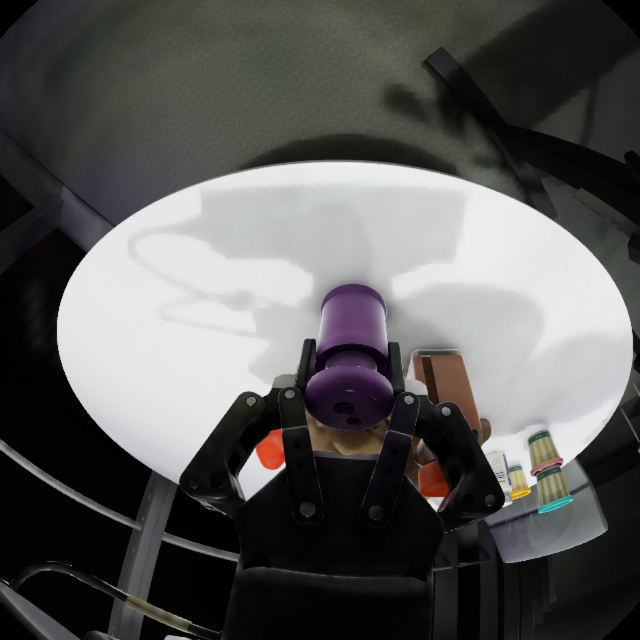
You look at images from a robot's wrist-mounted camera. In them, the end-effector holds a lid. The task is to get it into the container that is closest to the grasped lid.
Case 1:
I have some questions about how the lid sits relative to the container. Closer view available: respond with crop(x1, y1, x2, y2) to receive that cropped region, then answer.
crop(290, 310, 430, 450)
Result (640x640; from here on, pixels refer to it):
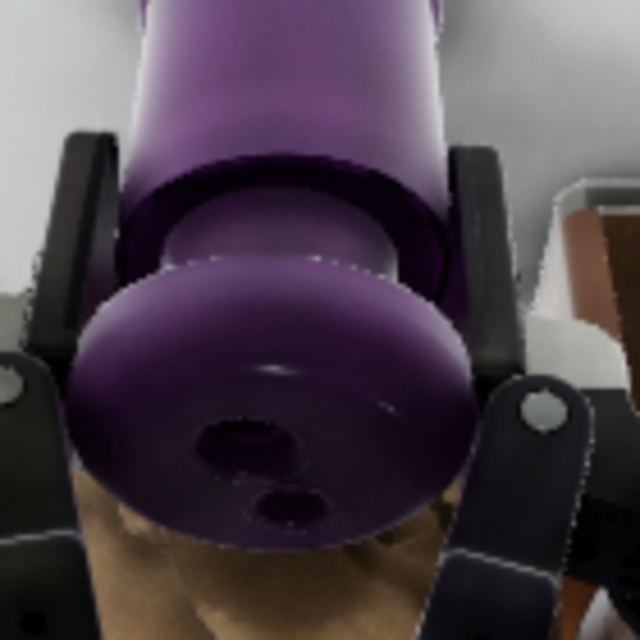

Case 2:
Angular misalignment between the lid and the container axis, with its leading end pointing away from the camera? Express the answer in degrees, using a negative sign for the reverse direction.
2

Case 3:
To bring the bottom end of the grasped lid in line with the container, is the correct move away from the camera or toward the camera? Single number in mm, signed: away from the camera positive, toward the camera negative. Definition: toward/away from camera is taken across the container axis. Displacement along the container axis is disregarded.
1.9
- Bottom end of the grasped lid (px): [279, 269]
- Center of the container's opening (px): [283, 271]
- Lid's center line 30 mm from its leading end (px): [266, 474]
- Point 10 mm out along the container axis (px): [281, 336]
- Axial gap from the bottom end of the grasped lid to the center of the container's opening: 1.1 mm
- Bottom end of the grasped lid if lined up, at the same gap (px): [283, 278]
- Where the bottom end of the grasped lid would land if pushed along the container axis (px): [279, 262]
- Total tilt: 2 deg
